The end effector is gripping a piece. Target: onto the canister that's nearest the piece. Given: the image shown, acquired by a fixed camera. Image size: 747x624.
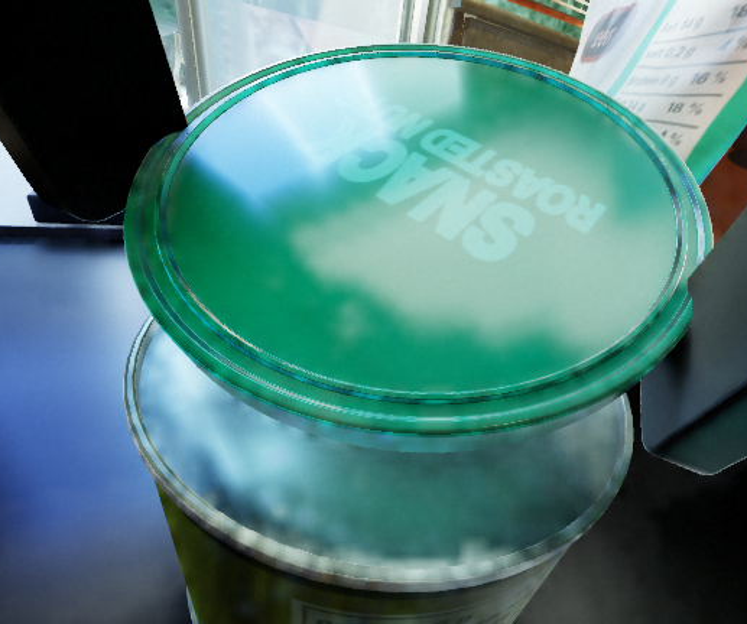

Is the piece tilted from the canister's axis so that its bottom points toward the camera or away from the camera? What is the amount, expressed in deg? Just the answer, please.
Away, 24°

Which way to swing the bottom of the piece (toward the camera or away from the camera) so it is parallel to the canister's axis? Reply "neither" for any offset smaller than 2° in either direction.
Toward

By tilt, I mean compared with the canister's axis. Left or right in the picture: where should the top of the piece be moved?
Right

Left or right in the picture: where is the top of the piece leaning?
Left

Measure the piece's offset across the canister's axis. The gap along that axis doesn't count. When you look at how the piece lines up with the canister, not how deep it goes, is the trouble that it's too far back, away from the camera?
Yes

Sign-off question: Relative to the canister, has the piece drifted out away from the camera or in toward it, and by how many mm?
Out away from the camera, 6.4 mm

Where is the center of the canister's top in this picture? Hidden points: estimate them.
(407, 329)

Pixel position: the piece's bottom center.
(429, 191)

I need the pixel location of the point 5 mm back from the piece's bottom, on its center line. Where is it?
(431, 165)

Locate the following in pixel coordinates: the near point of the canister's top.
(359, 582)

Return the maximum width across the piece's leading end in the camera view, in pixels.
545 px

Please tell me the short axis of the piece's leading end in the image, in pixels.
379 px

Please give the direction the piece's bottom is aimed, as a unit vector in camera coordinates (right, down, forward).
[-0.06, 0.56, 0.83]

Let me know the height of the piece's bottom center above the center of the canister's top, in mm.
24.9 mm

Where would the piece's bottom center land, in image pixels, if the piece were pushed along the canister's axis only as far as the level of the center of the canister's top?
(406, 311)

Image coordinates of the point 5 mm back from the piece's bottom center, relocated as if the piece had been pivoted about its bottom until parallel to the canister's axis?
(435, 160)

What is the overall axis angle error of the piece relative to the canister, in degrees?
25°
